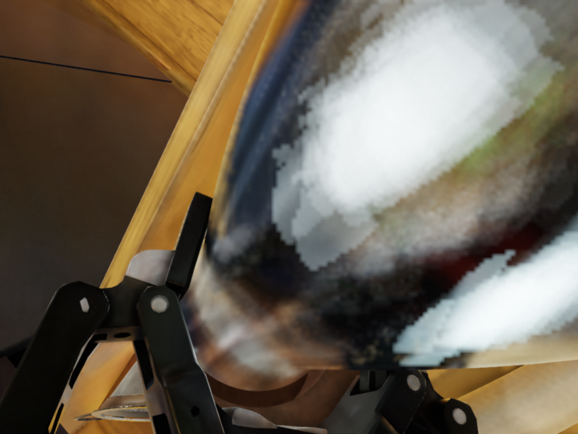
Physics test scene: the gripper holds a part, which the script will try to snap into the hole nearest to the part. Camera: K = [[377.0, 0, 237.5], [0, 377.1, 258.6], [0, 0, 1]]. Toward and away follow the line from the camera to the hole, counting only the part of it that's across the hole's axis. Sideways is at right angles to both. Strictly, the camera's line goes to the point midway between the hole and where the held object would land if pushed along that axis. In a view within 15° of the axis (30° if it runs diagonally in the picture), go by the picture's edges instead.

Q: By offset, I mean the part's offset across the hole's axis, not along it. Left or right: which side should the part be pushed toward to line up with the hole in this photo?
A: right
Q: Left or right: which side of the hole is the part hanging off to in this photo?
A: left
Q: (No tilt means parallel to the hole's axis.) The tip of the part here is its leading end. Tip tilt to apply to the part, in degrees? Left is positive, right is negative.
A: -11°
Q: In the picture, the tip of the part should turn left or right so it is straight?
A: right
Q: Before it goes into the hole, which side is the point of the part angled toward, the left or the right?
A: It's angled toward the left.
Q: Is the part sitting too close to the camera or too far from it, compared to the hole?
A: Too far
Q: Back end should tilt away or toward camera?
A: away
